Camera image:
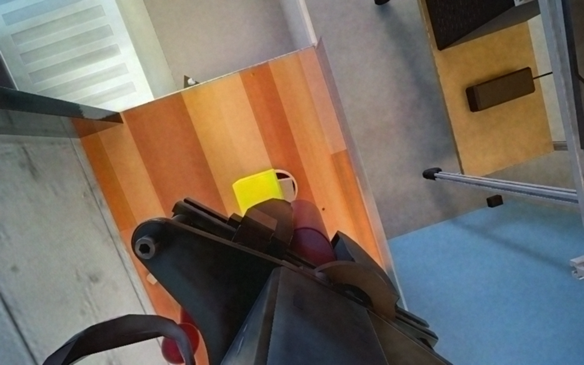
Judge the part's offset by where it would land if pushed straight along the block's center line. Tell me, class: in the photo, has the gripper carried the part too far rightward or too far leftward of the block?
It has carried it too far rightward.
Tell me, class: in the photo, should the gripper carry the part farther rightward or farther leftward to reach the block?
It should carry it farther leftward.
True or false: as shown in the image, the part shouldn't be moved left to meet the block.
False
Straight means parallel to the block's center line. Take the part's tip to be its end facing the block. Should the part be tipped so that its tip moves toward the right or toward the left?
Its tip should move toward the left.
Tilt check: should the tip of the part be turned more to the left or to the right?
left
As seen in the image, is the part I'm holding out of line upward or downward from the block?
upward
